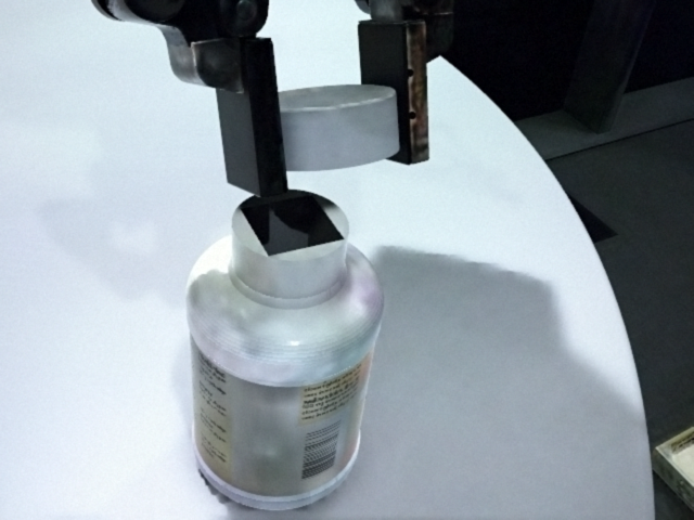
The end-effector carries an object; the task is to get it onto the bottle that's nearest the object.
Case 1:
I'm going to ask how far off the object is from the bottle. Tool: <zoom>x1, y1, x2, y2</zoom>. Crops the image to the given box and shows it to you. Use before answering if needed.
<zoom>90, 90, 430, 430</zoom>
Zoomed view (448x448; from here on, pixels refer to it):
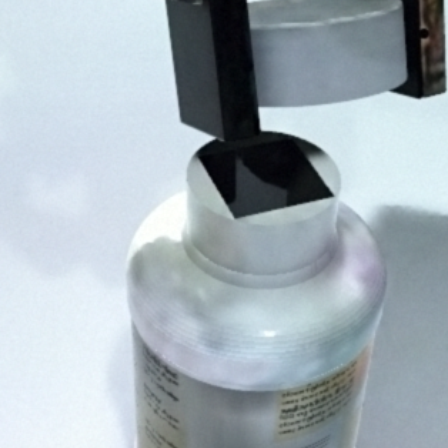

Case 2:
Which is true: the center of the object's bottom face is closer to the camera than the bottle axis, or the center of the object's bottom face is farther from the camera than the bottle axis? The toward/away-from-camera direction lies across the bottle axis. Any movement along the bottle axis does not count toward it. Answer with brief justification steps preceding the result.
Bottom at (311, 83), bottle at (264, 175)
Gap along the axis ≈ 12.6 mm
Pushed straight on, it lands at (306, 134)
Its miss has a component of 44.3 px farther from the camera
Scale that way ≈ 2.88 px/mm
Offset = 44.3 / 2.88 = 15.4 mm
Answer: farther

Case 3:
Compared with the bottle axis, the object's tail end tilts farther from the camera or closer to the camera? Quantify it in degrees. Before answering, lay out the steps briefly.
If it were straight, the object would be seen about 58° from end-on
It's seen about 78° from end-on
Its tail end leans 78 - 58 = 20° farther from the camera, so its bottom points closer to the camera
Answer: 20 deg farther

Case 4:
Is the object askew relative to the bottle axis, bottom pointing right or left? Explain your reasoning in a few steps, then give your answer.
Bottom at (311, 83)
10 mm back along its center line: (306, 34)
If it were straight, that would be at (315, 40)
The difference has a component of 9.2 px left
At about 5.04 px/mm, that's 9.2 / 5.04 = 1.8 mm
Its tail end leans asin(1.8 / 10) = 10° that way, so its bottom points right
Answer: right
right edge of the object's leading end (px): (407, 75)
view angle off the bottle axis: 53 deg
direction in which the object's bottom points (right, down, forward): [0.08, 0.94, 0.34]
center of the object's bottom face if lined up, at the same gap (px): (268, 122)
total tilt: 23 deg
